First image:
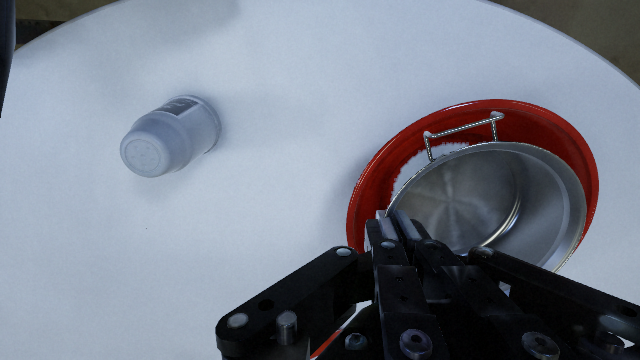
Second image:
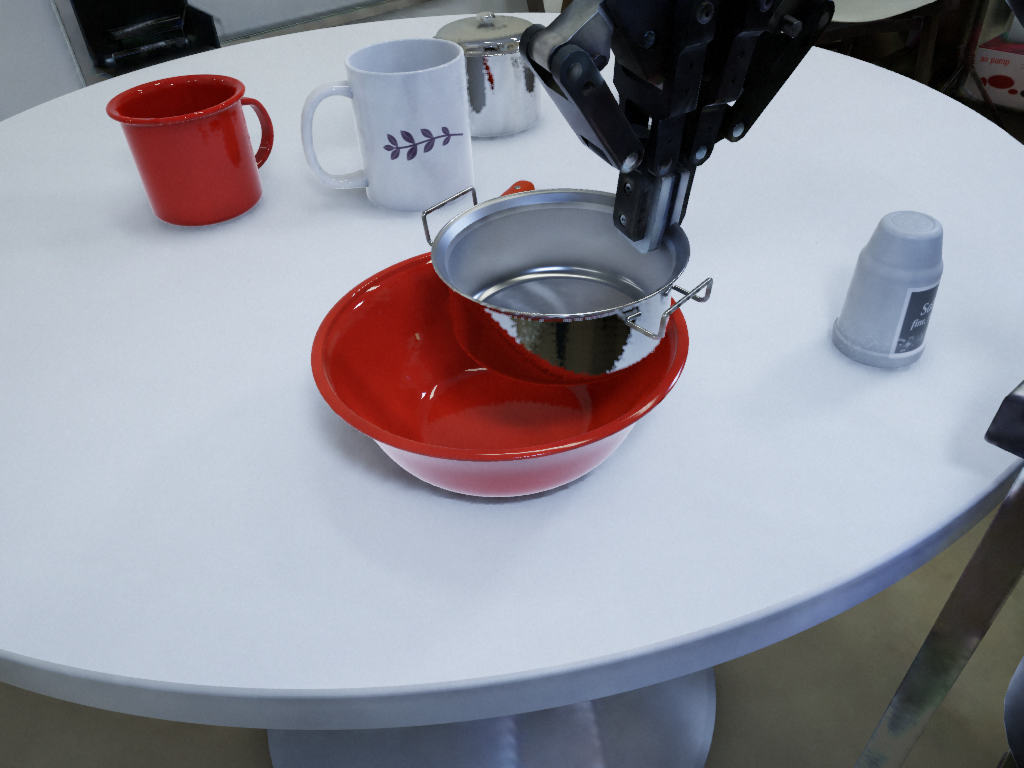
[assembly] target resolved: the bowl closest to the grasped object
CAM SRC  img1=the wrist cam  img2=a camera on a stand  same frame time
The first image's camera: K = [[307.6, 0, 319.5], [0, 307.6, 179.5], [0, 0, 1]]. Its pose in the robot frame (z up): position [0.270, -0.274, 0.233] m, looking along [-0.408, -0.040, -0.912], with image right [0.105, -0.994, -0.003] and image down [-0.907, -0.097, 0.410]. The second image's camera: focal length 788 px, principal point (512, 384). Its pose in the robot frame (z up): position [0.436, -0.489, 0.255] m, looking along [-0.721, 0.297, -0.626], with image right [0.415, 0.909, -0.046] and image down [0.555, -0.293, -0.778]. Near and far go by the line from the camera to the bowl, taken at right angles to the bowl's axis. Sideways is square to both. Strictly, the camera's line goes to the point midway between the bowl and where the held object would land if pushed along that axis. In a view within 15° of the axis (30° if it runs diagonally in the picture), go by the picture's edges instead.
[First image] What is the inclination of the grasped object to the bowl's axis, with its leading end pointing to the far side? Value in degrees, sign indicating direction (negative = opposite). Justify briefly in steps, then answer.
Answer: If it were straight, the grasped object would be seen about 36° from end-on
It's seen about 35° from end-on
Its back end leans 36 - 35 = 1° to the near side, so its leading end points to the far side
=> +1
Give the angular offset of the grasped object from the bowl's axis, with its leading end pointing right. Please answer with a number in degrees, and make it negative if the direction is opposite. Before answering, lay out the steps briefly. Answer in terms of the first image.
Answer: Leading end at (450, 201)
30 mm back along its center line: (471, 227)
If it were straight, that would be at (471, 227)
The difference has a component of 0.3 px left
At about 1.96 px/mm, that's 0.3 / 1.96 = 0.2 mm
Its back end leans asin(0.2 / 30) = 0° that way
=> 0
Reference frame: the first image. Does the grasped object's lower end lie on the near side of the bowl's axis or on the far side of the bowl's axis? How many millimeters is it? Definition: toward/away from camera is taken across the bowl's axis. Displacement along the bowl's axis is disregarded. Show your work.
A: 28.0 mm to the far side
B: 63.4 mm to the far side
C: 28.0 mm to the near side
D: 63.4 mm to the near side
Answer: The first image: leading end at (450, 201), bowl at (468, 224)
The second image: leading end at (559, 326), bowl at (498, 329)
Let g be the gap along the axis, d the offset away from the first image's camera, and s the offset to the right in the first image
s ≈ 0.1 mm
In the first image it looks -17.3 mm out along the axis: 0.65 g + 0.76 d = -17.3
In the second image it looks 26.0 mm across the axis (right is positive): -0.93 d - 0.36 s = 26.0
Solving: g = 6.1 mm, d = -28.0 mm
=> C
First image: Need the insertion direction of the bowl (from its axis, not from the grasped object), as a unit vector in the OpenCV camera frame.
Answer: [0.00, -0.41, 0.91]
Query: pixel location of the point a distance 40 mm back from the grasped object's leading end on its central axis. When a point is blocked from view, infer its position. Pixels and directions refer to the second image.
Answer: (559, 242)
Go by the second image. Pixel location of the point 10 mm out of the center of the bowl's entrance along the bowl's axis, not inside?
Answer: (497, 310)
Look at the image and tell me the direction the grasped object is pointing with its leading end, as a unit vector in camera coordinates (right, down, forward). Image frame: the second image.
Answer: [0.04, 0.78, 0.62]
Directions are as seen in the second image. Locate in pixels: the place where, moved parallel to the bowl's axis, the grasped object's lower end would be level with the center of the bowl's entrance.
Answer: (559, 338)
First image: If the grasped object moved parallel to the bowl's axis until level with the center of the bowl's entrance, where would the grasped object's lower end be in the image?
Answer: (446, 196)
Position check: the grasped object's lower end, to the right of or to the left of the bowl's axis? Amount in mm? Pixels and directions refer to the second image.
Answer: right, 26.5 mm
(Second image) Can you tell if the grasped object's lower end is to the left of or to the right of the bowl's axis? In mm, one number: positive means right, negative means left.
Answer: +26.5
